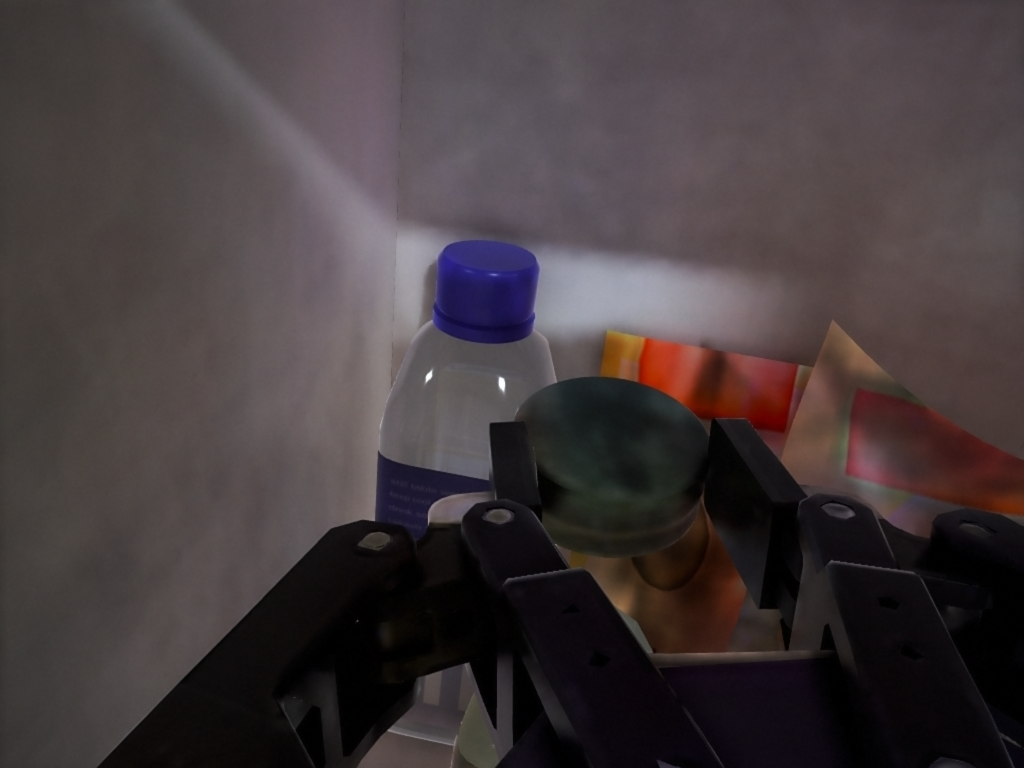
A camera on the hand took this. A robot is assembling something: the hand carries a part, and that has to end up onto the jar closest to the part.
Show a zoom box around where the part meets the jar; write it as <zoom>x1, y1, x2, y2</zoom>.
<zoom>320, 330, 750, 760</zoom>
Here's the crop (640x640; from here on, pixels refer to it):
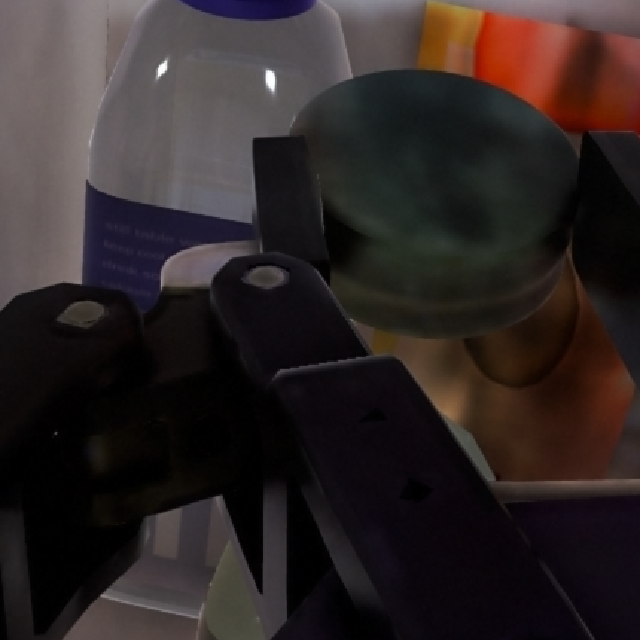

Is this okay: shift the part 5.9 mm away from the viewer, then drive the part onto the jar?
No. That move goes the wrong way. Tilt the part's tail end 7° away from the viewer, pivoting on its bottom. Shift the part 5.9 mm toward the viewer. Then slide it straight on.
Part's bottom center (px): (419, 231)
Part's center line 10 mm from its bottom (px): (428, 181)
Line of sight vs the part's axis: 50°
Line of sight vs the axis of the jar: 45°

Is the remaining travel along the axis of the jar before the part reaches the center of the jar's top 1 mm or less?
No
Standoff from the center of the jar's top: 43.8 mm
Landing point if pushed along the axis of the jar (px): (380, 443)
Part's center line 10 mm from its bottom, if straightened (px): (429, 176)
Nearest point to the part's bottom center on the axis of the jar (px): (418, 254)
